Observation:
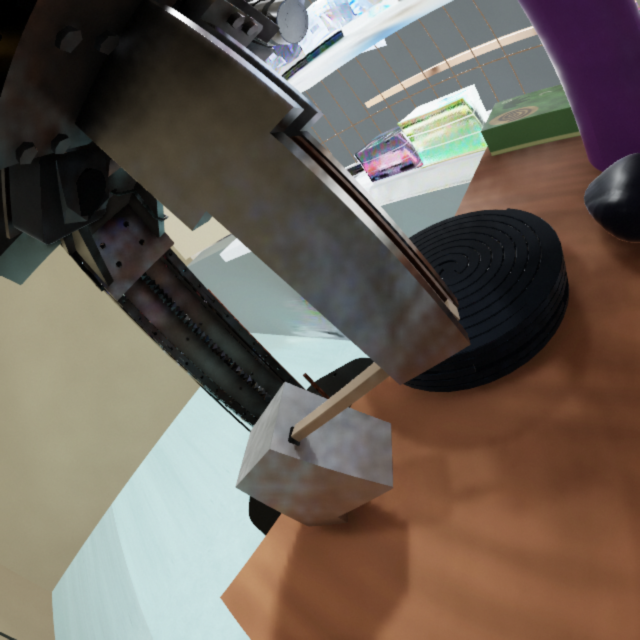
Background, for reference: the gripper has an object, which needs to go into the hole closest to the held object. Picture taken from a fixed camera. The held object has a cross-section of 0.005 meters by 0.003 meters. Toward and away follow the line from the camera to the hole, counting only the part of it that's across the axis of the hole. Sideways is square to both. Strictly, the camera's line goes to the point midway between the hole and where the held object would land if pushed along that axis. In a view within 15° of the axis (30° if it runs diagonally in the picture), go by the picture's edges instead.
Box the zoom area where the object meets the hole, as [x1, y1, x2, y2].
[260, 380, 360, 480]
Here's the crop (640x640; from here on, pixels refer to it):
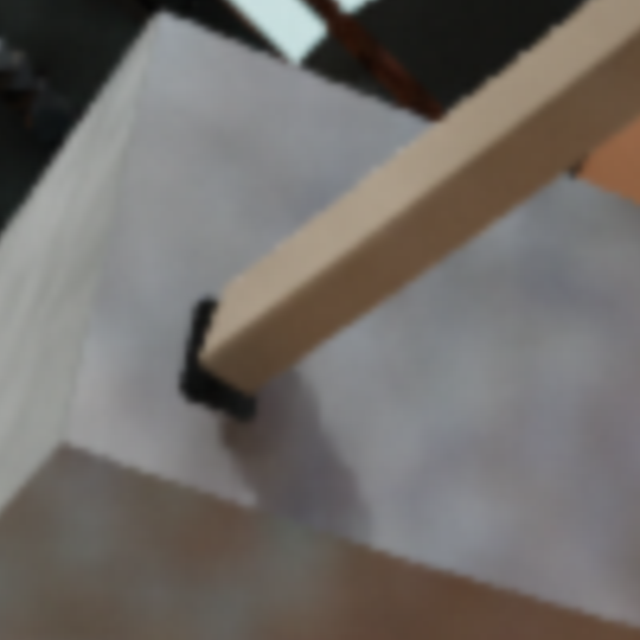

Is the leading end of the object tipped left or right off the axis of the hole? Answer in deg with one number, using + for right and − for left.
-7

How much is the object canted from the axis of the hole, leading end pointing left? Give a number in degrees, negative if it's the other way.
7

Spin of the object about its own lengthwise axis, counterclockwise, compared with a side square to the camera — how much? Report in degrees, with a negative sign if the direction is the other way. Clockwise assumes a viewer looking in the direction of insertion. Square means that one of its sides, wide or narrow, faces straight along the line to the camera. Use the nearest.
27

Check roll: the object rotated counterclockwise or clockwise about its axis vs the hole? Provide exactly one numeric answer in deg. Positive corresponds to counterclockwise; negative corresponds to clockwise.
-8

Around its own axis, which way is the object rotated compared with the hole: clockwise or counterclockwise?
Clockwise

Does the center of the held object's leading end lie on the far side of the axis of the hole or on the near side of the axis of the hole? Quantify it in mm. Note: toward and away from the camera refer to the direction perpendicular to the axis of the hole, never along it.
Far side, 1.0 mm

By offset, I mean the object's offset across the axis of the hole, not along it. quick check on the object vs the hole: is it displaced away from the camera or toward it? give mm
away from the camera, 1.0 mm
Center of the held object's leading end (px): (239, 338)
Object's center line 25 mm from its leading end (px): (595, 73)
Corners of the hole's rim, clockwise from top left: (197, 293), (270, 320), (253, 424), (177, 397)

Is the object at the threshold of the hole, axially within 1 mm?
Yes
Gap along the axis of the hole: 0.5 mm
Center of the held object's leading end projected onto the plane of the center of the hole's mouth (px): (234, 343)
